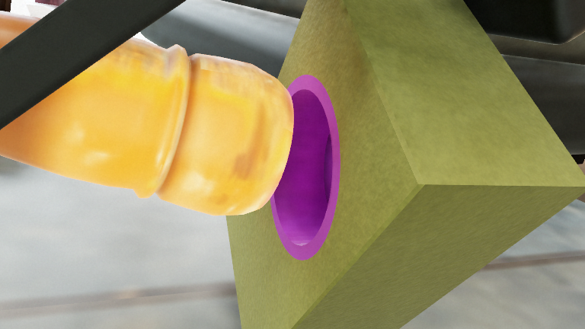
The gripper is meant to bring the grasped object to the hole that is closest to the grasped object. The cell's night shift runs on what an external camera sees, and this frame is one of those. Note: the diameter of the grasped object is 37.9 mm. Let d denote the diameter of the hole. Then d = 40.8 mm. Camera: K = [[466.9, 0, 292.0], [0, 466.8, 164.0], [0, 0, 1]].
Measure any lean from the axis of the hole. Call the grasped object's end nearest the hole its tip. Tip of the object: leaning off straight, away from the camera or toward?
Away

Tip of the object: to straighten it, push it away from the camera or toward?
Toward

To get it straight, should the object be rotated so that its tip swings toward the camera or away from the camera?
Toward the camera

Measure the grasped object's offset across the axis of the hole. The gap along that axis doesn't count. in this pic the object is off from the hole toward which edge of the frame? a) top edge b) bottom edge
a

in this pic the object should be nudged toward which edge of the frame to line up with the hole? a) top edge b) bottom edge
b

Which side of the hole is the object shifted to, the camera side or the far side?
The camera side, 1.4 mm.

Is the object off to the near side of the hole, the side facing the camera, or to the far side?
near

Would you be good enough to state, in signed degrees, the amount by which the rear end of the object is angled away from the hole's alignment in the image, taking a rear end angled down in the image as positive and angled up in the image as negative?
-11°

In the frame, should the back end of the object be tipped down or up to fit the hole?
down
